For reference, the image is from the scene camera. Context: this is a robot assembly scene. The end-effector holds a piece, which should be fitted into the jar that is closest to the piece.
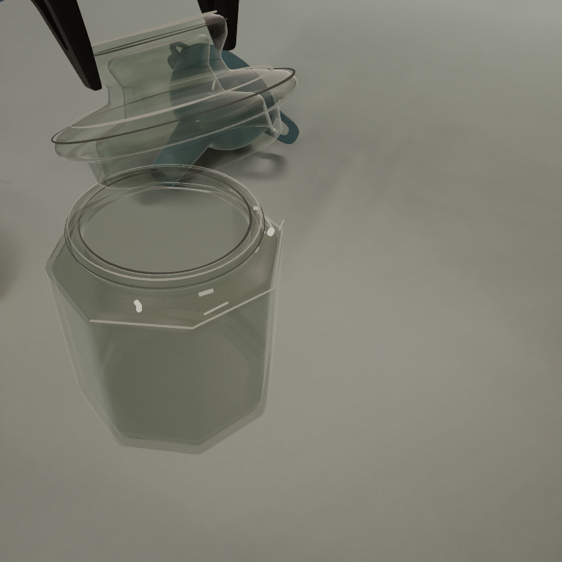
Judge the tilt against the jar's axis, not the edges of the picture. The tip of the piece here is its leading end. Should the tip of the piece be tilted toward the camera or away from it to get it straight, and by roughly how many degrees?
Away from the camera, 20°
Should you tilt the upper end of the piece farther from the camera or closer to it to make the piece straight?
closer
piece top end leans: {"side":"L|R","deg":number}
{"side":"L","deg":14}
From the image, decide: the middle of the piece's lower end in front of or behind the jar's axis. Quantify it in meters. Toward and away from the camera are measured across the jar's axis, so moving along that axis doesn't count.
0.0267 m in front
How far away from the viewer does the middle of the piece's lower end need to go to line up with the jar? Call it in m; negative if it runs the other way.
0.0267
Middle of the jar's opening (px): [165, 216]
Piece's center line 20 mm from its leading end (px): [175, 105]
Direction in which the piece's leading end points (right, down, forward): [0.24, 0.88, 0.42]
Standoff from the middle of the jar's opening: 0.0496 m
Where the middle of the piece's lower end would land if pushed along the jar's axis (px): [195, 249]
